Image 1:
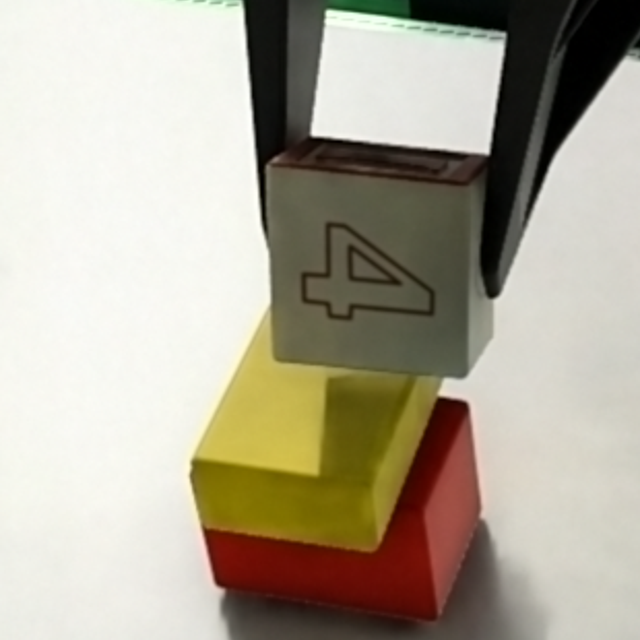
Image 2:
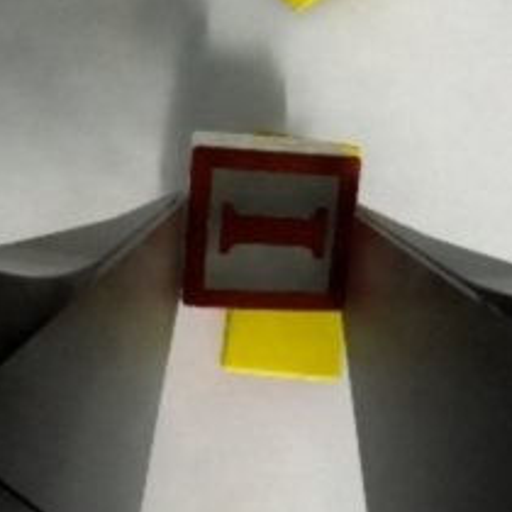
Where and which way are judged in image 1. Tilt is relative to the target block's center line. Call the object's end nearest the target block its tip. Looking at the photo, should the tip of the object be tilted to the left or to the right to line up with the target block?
To the right.
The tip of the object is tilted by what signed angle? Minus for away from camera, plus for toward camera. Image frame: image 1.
+22°
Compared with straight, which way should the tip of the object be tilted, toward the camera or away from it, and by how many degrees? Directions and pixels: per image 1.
Away from the camera, 22°
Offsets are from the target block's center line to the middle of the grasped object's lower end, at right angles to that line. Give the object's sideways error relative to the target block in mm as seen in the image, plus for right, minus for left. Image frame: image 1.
+9 mm
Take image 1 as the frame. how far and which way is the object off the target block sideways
9 mm right
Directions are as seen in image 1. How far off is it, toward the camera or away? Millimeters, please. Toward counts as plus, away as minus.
+13 mm
